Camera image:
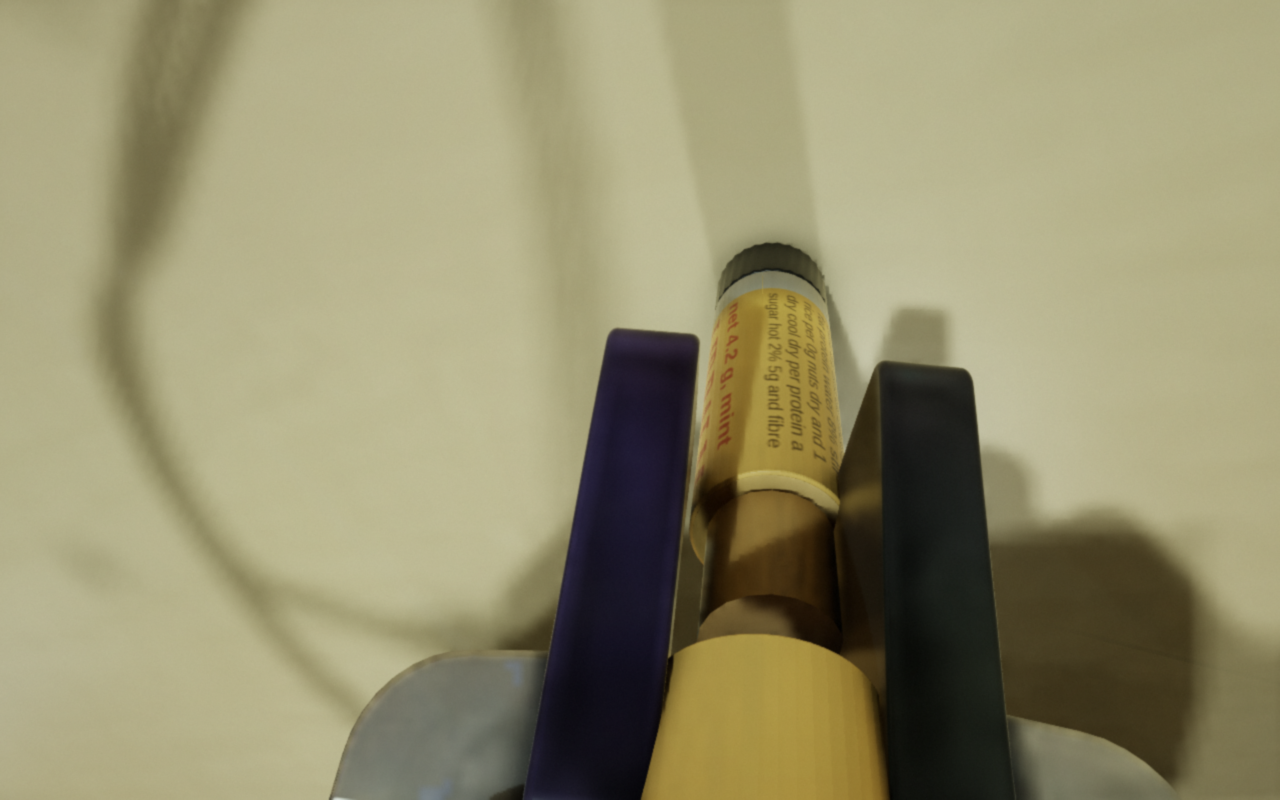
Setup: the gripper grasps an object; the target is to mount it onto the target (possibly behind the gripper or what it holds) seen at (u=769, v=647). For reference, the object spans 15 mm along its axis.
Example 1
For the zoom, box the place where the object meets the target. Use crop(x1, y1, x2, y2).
crop(460, 310, 950, 800)
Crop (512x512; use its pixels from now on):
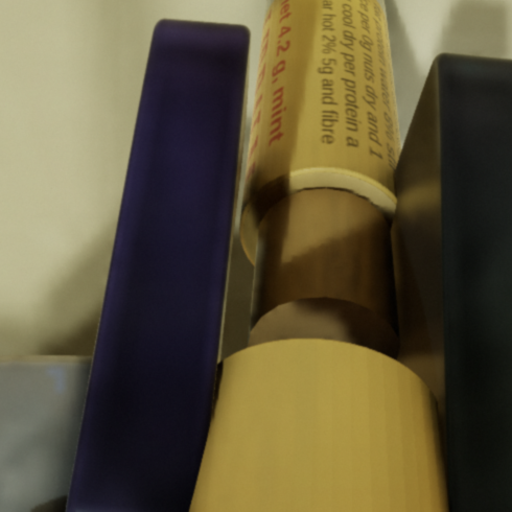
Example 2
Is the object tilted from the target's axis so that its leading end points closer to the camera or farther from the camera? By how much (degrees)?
3° closer
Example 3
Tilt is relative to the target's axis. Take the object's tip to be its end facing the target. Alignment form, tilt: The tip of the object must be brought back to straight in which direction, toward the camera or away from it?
The tip must be brought back 3° away from the camera.
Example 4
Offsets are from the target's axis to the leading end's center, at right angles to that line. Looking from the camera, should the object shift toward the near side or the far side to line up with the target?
Far side
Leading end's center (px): [315, 414]
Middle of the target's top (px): [323, 352]
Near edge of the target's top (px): [324, 296]
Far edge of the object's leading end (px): [315, 484]
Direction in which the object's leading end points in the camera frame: [0.13, -0.58, 0.80]
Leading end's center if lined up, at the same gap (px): [323, 479]
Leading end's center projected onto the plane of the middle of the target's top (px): [316, 290]
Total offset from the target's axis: 6 mm
